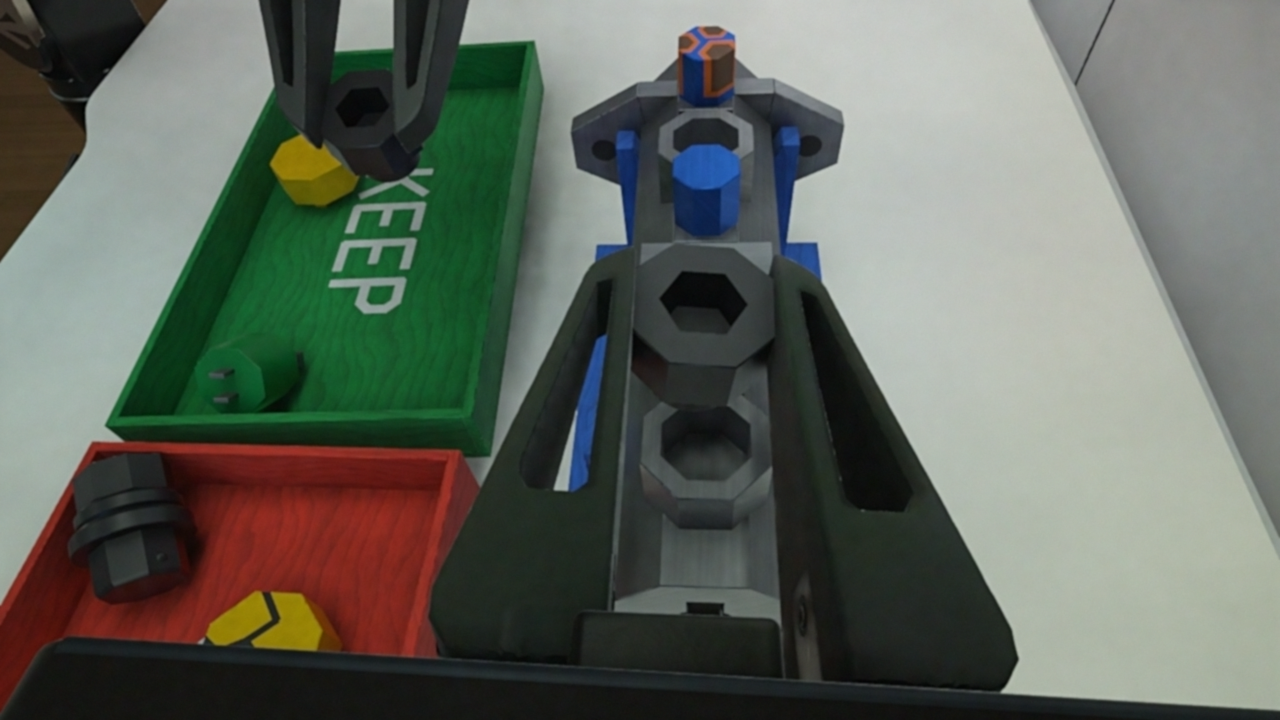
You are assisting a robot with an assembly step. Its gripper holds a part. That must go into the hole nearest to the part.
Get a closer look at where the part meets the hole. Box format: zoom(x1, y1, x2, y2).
zoom(570, 250, 850, 530)
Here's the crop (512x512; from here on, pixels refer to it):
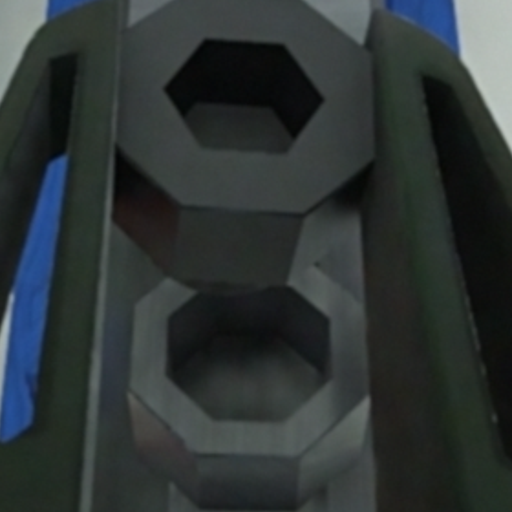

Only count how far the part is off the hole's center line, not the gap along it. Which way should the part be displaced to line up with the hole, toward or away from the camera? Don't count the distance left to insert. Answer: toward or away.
toward

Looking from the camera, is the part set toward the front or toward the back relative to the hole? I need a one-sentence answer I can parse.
It is set toward the back.

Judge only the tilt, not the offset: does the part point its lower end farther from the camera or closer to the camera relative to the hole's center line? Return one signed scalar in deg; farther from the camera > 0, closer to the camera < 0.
1

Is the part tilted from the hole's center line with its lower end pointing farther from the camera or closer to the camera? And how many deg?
Farther, 1 deg

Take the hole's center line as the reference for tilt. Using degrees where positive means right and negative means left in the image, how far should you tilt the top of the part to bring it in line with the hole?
-6°
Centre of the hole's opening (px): (248, 346)
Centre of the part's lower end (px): (220, 225)
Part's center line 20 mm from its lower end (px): (242, 101)
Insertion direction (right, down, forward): [0.07, 0.58, 0.81]
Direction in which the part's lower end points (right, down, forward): [-0.04, 0.56, 0.83]
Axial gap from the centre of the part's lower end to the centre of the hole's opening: 17.6 mm
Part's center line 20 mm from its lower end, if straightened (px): (218, 97)
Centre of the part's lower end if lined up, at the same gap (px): (249, 259)
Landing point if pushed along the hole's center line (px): (222, 314)
